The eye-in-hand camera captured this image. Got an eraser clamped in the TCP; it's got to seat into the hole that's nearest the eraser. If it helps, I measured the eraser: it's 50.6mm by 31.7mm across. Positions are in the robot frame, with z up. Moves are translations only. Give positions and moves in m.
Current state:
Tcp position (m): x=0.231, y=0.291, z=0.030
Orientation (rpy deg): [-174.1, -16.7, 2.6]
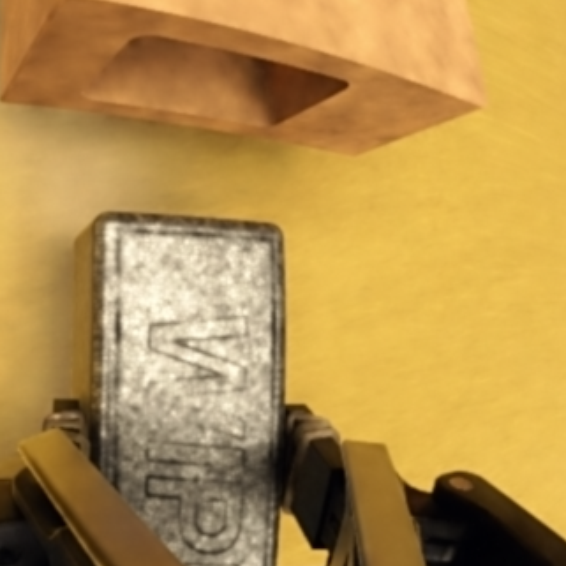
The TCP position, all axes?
x=0.231, y=0.291, z=0.030

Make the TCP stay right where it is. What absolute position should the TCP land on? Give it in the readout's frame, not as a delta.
x=0.231, y=0.291, z=0.030

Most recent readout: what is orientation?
[-174.1, -16.7, 2.6]
